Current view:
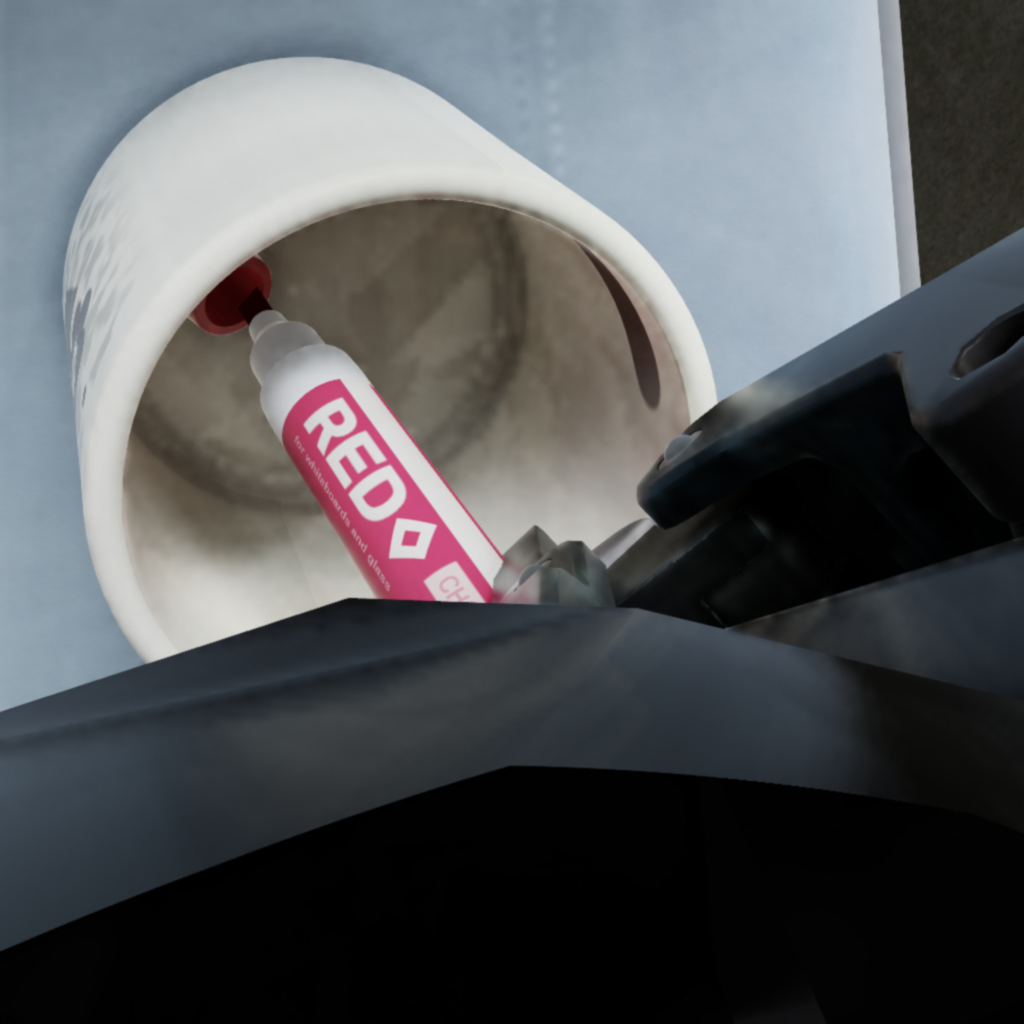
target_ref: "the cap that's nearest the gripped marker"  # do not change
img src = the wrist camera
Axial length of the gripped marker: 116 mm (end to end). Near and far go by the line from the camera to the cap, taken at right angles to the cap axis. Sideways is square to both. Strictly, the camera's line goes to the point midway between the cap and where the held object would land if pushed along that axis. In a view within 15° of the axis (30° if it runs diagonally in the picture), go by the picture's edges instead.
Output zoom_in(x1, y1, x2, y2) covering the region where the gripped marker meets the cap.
zoom_in(80, 70, 420, 410)
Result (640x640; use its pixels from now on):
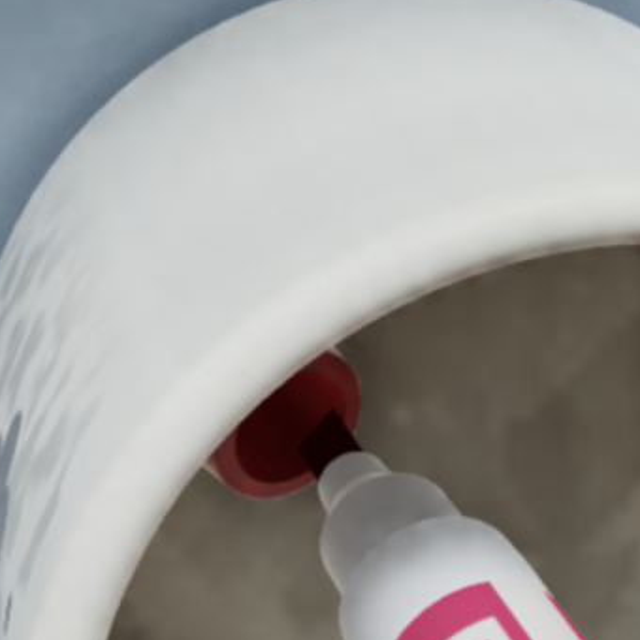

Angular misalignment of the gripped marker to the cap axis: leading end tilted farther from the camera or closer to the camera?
farther

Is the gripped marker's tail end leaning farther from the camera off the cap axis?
no

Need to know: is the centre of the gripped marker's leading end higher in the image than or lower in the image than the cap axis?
higher

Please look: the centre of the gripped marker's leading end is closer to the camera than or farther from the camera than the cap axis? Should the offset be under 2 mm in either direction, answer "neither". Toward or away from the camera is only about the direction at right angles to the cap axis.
closer

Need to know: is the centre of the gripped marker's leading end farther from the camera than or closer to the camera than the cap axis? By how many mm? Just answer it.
11.1 mm closer

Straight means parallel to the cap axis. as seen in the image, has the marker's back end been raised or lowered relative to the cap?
it's been lowered.

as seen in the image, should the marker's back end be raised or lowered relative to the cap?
it should be raised.
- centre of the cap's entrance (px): (291, 427)
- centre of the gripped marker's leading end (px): (325, 432)
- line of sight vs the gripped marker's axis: 38 degrees
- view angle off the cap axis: 48 degrees
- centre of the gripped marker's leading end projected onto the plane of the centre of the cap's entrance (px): (242, 354)
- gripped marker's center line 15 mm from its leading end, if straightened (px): (426, 525)
